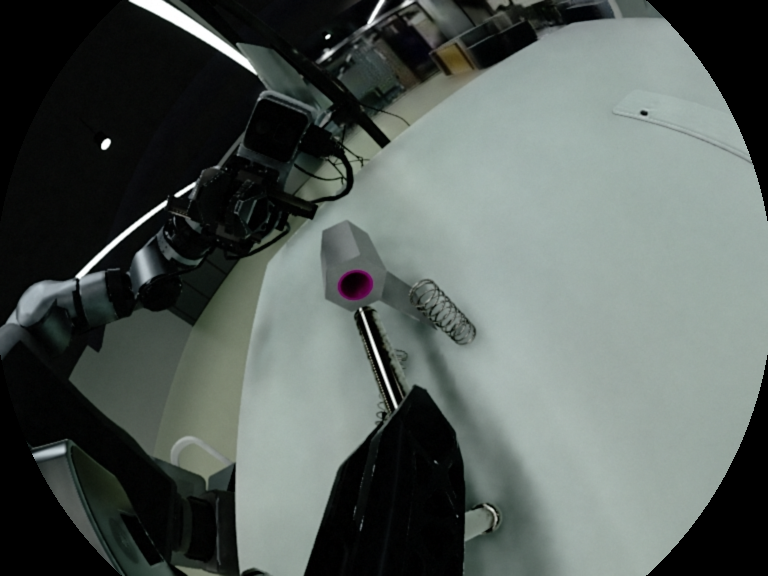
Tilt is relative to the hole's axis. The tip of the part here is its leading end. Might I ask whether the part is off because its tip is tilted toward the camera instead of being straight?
Yes
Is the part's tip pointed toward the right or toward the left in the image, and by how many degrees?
Toward the left, 2.7°
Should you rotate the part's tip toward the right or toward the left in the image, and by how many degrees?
Toward the right, 2.7°
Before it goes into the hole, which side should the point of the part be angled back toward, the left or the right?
It should be angled back toward the right.
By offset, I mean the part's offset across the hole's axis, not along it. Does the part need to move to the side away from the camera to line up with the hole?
No
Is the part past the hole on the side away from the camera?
Yes
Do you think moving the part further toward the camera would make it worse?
No
